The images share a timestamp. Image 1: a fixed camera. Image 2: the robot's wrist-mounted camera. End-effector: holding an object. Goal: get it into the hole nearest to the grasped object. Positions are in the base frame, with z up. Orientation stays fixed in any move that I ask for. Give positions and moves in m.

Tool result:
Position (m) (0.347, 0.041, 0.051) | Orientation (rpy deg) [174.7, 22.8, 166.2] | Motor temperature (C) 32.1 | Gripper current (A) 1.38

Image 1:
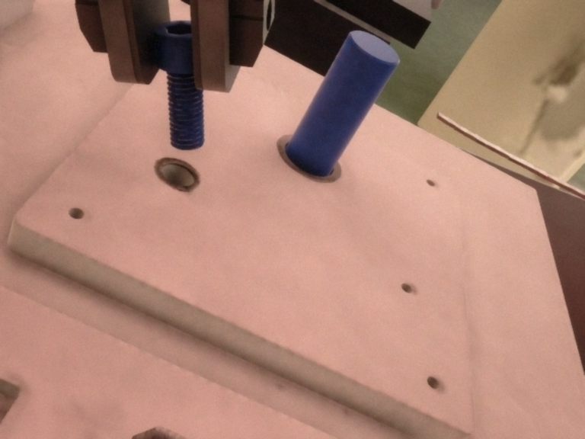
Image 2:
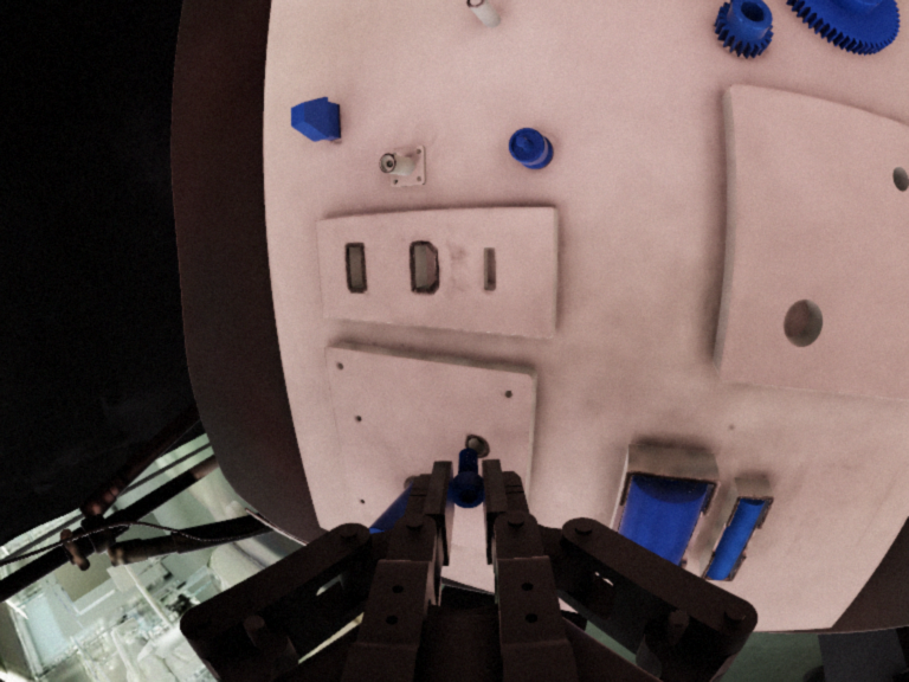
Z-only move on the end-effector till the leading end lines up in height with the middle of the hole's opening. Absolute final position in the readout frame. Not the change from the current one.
(0.347, 0.041, 0.039)
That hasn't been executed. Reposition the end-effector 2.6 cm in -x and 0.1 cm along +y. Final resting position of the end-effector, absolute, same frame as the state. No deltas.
(0.321, 0.042, 0.051)
